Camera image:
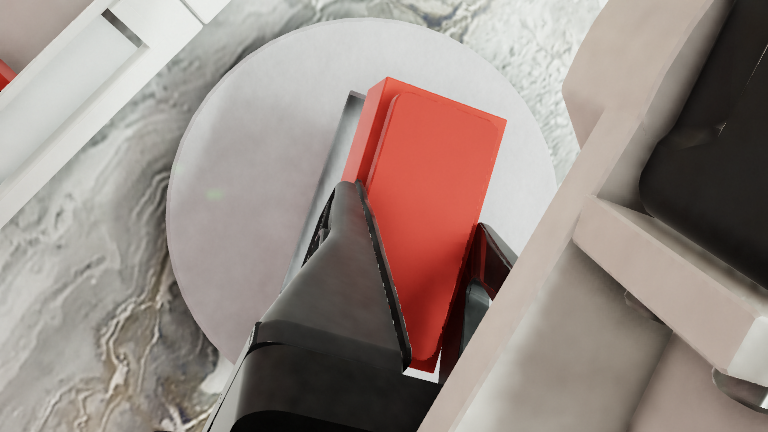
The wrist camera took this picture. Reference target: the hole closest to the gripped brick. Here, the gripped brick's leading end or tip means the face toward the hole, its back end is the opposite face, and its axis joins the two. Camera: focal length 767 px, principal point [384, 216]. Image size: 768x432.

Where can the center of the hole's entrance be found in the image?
[369, 219]

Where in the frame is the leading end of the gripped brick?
[390, 224]

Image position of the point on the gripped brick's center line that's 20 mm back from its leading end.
[411, 226]

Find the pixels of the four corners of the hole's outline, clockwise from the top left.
[350, 89], [463, 131], [388, 344], [274, 308]

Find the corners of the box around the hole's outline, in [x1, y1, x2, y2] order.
[274, 89, 463, 344]

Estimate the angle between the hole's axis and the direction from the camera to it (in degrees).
9 degrees

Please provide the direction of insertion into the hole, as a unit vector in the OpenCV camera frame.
[-0.14, -0.09, 0.99]

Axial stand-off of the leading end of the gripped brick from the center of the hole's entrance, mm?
Can't tell exactly from nearly end-on: roughly 15 to 39 mm. A look from the side would settle it.

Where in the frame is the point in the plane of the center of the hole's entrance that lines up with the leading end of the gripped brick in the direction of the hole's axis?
[374, 214]

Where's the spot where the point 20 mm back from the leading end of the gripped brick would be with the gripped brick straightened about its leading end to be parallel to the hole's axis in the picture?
[403, 233]

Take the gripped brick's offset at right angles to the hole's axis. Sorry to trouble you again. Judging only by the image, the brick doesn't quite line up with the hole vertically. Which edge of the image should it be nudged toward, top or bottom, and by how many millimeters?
Bottom, 1.4 mm

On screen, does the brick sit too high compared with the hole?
Yes

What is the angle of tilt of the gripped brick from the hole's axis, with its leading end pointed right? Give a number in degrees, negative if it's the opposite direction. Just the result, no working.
-6

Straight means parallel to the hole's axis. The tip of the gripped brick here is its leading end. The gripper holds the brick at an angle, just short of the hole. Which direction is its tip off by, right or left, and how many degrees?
Left, 6 degrees

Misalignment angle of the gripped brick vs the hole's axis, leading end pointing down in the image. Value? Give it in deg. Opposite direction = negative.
5

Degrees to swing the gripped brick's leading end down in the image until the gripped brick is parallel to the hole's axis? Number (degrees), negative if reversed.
-5

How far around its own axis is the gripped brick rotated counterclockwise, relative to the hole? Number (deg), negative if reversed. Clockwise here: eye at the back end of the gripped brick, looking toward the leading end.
1

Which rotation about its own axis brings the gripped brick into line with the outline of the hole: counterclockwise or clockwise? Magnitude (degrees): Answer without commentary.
clockwise, 1 degree
